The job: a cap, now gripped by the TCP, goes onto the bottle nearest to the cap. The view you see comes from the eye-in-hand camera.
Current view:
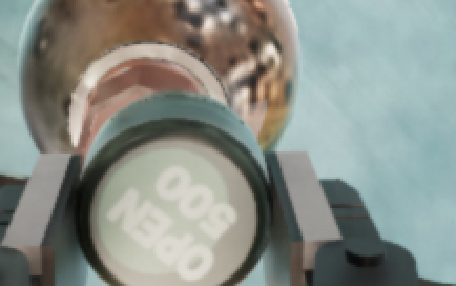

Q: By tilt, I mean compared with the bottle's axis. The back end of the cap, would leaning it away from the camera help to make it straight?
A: Yes

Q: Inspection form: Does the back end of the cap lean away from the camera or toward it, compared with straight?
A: The back end leans 2° toward the camera.

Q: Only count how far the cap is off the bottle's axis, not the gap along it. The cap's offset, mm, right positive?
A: 6.0 mm

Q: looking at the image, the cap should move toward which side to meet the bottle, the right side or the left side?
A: the left side
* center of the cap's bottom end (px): (175, 177)
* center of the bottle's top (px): (143, 151)
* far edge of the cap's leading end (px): (163, 261)
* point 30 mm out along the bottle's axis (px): (130, 219)
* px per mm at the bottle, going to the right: 5.7
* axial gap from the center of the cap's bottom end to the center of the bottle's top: 13.0 mm
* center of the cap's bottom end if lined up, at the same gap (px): (138, 177)
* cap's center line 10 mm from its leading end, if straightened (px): (173, 200)
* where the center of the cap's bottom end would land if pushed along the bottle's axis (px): (178, 151)
